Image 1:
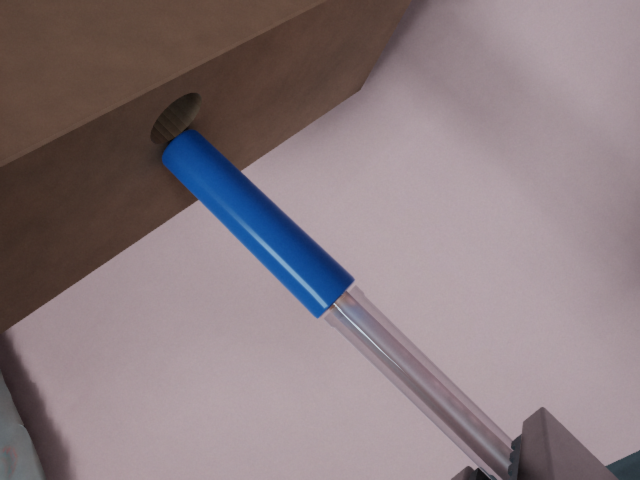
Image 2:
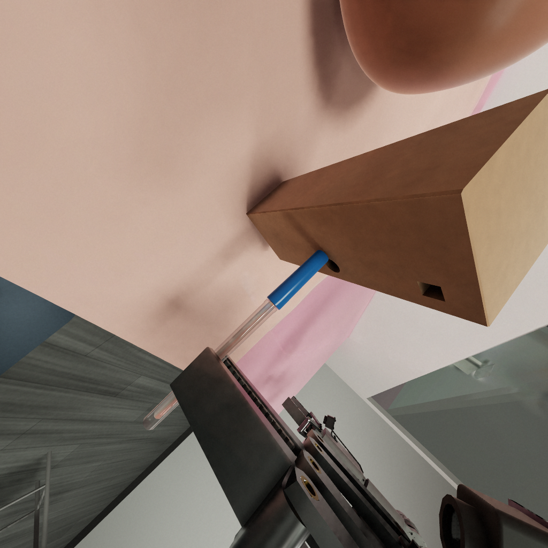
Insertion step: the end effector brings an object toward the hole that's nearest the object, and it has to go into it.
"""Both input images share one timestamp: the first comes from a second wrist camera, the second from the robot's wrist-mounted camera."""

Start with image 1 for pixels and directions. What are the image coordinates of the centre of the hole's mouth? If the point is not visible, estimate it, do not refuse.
(176, 118)
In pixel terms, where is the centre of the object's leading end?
(177, 144)
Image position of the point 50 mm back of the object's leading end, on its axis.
(374, 335)
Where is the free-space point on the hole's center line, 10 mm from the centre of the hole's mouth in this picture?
(216, 158)
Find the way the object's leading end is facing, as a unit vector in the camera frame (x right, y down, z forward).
[-0.72, -0.69, 0.10]
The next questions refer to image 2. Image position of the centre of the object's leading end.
(323, 254)
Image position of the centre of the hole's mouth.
(331, 265)
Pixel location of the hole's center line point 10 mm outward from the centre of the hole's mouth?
(320, 277)
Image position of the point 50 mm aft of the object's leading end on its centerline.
(260, 315)
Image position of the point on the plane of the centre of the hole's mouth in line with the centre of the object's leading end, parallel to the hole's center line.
(323, 254)
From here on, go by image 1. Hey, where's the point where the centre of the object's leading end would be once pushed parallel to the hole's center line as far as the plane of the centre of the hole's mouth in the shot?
(176, 144)
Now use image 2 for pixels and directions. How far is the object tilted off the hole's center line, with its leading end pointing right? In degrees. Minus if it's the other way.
1
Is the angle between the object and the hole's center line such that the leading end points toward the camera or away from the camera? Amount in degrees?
toward, 1 deg
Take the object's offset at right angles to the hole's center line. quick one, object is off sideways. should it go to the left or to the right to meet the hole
to the right
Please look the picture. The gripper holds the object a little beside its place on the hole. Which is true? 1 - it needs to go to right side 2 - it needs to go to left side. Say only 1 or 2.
1
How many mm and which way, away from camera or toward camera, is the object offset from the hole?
3 mm toward the camera.
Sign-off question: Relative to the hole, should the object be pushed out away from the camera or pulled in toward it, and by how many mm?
Out away from the camera, 3 mm
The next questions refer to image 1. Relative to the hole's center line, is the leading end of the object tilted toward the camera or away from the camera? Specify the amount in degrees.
toward, 1 deg
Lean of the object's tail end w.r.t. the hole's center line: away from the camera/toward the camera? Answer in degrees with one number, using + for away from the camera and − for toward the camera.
1
